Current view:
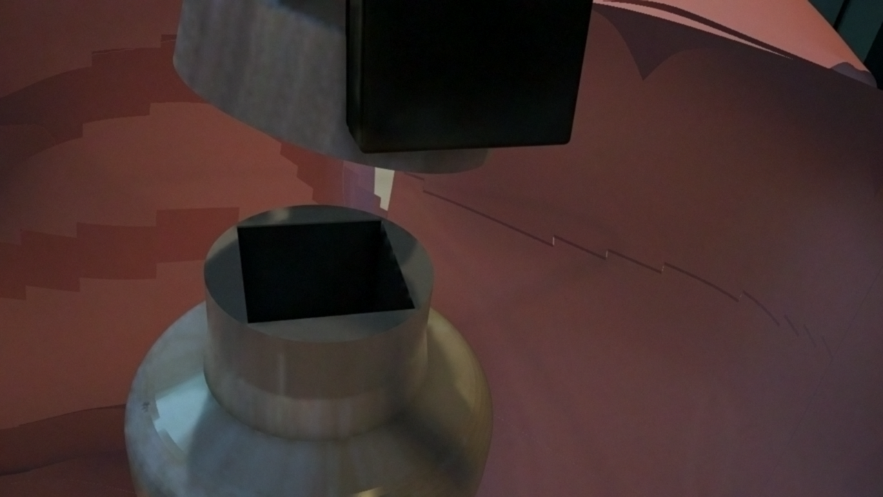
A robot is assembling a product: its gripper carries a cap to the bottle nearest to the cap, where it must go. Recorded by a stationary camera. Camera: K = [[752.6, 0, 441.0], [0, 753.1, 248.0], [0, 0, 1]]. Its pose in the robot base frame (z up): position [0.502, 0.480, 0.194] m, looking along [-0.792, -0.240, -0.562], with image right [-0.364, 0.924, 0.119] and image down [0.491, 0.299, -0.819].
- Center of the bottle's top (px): (321, 264)
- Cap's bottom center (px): (341, 97)
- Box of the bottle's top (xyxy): [203, 204, 434, 340]
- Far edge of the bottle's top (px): (324, 204)
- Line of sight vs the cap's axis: 73 degrees
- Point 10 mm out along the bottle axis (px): (324, 201)
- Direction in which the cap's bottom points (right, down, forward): [-0.32, 0.84, 0.43]
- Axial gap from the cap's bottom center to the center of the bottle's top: 23.1 mm
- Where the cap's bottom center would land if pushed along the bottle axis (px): (334, 253)

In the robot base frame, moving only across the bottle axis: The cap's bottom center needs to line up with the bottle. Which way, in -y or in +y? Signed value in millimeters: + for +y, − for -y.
-0.2

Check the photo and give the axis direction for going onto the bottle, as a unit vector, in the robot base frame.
[0.00, 0.00, -1.00]

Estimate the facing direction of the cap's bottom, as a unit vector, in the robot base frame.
[0.19, -0.15, -0.97]

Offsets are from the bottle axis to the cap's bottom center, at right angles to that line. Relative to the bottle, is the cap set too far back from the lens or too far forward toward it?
Too far back from the lens, 2.7 mm.

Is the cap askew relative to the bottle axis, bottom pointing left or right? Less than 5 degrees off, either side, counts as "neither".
Left

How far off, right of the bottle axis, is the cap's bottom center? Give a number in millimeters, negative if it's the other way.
1.6

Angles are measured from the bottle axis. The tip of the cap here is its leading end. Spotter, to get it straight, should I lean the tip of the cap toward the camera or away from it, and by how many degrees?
Away from the camera, 6°

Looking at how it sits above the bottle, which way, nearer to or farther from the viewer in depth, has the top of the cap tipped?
Away from the viewer
